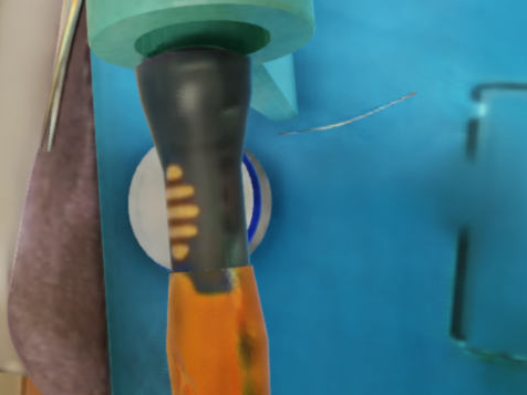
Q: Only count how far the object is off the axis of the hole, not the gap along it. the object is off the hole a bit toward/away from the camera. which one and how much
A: away, 3 mm
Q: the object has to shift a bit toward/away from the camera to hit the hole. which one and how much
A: toward, 3 mm
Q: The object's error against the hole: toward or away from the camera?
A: Away
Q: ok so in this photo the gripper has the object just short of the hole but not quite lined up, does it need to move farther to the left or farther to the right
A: farther to the right
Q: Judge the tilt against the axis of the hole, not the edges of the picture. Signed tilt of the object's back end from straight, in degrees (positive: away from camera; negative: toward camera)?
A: +2°
